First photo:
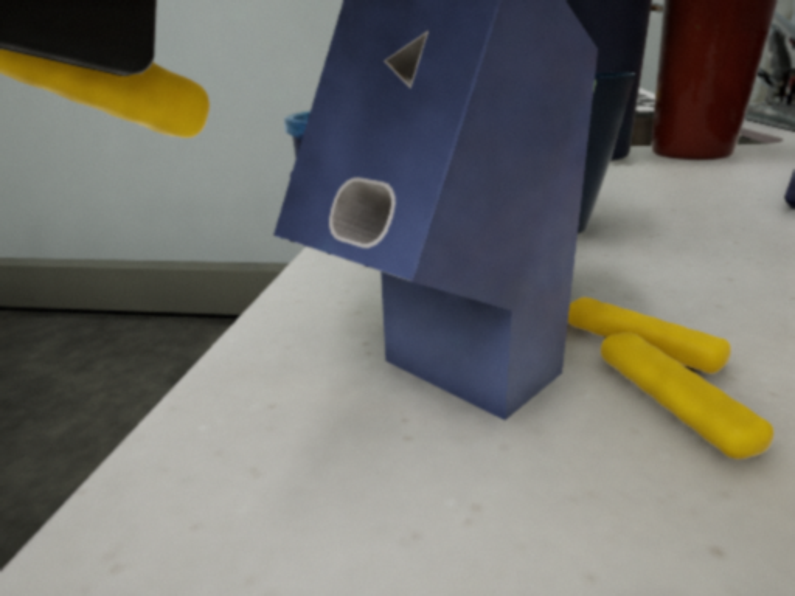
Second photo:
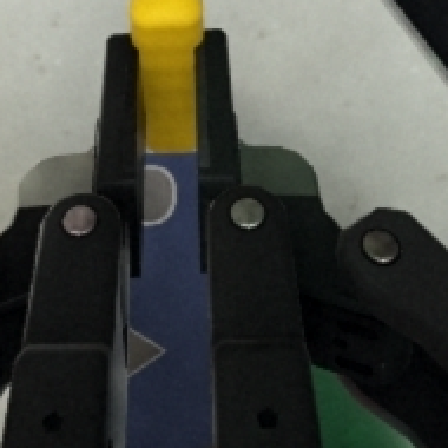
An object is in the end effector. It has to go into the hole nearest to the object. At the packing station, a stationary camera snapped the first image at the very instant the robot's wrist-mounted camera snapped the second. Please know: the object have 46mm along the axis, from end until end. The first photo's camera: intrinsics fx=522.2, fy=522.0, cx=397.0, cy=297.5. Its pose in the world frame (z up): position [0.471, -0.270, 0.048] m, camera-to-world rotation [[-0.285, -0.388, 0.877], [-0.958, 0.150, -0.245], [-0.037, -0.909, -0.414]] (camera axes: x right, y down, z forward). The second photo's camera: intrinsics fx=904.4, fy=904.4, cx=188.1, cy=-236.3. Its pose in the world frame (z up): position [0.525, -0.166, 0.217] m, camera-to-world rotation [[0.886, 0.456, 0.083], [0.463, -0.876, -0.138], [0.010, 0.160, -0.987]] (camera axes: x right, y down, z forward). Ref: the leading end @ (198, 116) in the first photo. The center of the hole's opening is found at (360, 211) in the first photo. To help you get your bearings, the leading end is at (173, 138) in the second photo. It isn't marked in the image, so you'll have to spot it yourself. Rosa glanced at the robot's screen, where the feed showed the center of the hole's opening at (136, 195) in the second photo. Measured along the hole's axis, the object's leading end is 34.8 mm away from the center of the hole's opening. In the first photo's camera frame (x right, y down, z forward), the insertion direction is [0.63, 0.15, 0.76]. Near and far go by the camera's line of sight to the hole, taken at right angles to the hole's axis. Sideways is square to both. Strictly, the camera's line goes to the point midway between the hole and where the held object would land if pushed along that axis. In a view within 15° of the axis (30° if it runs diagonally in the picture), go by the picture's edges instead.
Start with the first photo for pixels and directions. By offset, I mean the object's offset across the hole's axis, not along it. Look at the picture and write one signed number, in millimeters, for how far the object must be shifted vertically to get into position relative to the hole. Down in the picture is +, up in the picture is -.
+4.6 mm
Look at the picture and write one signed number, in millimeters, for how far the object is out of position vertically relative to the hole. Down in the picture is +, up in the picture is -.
-4.6 mm
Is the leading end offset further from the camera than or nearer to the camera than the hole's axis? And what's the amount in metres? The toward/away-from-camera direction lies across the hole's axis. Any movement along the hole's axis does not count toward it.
0.0103 m further
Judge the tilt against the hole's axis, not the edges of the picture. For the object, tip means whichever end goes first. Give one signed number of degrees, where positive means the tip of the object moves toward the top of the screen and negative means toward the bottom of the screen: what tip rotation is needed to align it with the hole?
-2
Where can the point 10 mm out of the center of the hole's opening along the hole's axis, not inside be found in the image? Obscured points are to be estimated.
(326, 198)
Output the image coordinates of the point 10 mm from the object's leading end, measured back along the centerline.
(141, 93)
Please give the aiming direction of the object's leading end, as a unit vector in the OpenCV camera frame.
[0.64, 0.12, 0.76]
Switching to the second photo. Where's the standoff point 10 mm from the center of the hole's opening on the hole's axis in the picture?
(134, 173)
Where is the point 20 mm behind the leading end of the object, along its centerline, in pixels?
(170, 81)
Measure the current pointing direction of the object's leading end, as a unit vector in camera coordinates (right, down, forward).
[0.02, 0.81, 0.58]
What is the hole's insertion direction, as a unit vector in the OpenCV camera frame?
[0.01, 0.79, 0.61]
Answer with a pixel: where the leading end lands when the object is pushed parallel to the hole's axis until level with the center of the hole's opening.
(176, 218)
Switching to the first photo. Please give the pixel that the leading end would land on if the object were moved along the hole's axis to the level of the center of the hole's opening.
(339, 180)
